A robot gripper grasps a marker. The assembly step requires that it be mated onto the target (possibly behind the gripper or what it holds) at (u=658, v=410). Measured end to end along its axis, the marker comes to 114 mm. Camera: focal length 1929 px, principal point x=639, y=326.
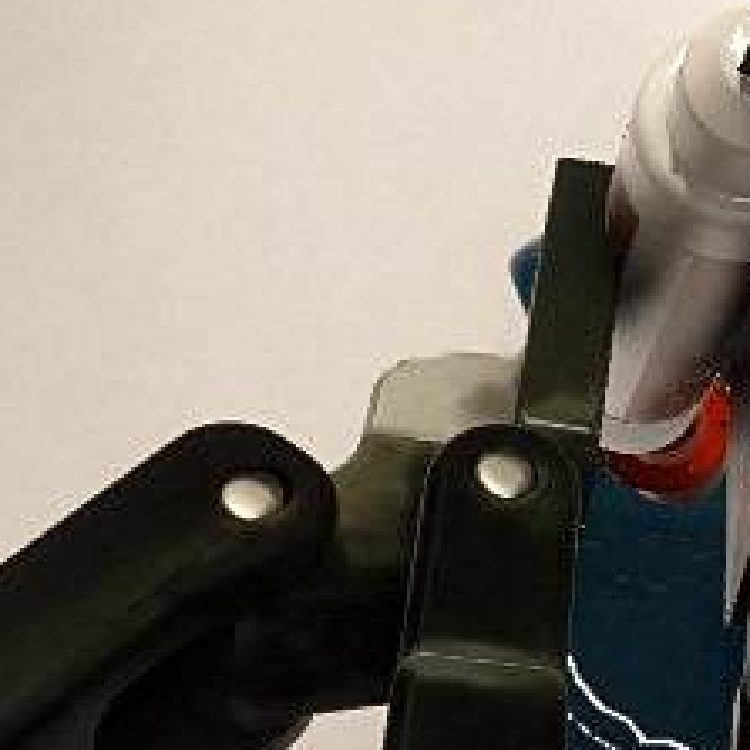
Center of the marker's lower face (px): x=630, y=382
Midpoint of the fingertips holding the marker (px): x=681, y=259
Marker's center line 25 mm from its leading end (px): x=652, y=331
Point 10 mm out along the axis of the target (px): x=650, y=391
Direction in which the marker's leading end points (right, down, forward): [-0.10, 0.25, 0.96]
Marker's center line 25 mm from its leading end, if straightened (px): x=606, y=329
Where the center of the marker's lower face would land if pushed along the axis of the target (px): x=632, y=386
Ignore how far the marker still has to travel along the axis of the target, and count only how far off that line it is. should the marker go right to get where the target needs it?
yes
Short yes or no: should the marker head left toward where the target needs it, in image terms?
No
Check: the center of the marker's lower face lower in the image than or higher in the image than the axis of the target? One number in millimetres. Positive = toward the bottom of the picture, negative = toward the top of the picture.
-3.2
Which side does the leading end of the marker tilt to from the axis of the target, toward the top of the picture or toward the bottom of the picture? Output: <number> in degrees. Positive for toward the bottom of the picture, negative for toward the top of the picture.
-0.7
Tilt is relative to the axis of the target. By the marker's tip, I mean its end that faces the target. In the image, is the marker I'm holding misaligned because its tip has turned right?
No
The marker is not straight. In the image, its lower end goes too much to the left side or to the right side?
left
